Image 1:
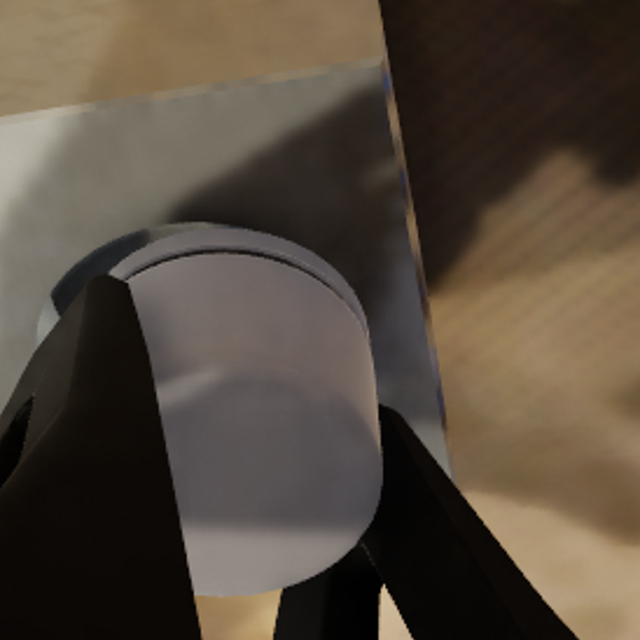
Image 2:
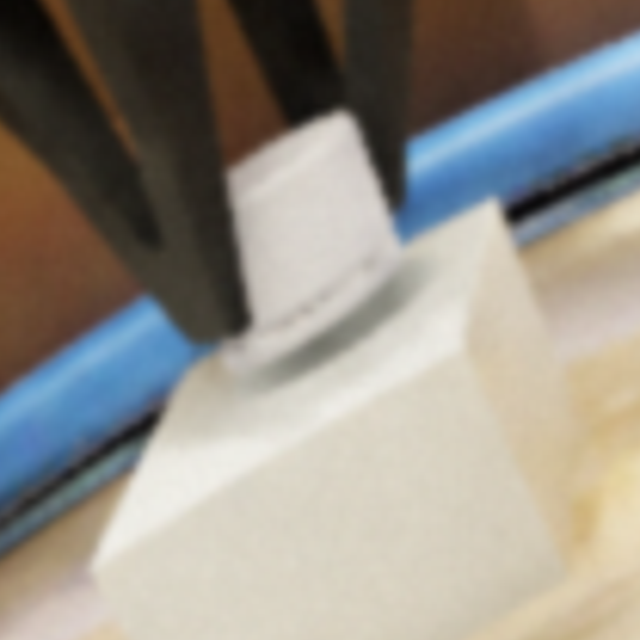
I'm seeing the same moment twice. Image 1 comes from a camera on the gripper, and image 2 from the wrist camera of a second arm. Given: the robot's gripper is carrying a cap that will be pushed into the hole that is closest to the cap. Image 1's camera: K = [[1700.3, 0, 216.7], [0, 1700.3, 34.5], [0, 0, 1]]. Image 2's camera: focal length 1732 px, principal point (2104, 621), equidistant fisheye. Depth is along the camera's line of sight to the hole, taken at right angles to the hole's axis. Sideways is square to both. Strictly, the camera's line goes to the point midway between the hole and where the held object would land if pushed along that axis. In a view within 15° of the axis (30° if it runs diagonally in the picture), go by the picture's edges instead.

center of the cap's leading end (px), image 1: (224, 342)
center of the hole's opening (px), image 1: (198, 352)
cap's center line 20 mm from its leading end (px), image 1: (221, 480)
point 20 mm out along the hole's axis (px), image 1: (194, 489)
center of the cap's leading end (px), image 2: (314, 309)
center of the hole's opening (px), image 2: (335, 323)
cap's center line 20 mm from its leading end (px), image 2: (261, 176)
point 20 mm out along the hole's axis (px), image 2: (282, 189)
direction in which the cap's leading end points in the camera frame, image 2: [-0.01, 0.78, 0.63]
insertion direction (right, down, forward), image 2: [-0.02, 0.79, 0.62]
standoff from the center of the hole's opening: 2 mm
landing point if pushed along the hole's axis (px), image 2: (321, 325)
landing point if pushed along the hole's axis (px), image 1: (224, 327)
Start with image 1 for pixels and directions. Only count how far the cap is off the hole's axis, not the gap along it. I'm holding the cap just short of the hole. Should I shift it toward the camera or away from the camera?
I should shift it away from the camera.
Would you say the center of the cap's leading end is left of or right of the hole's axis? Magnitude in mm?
right, 3 mm
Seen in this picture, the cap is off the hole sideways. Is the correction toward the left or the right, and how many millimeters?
Toward the left, 3 mm
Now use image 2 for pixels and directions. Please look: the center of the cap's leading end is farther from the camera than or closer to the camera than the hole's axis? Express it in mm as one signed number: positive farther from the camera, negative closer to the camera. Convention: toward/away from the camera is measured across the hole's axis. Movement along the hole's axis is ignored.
4
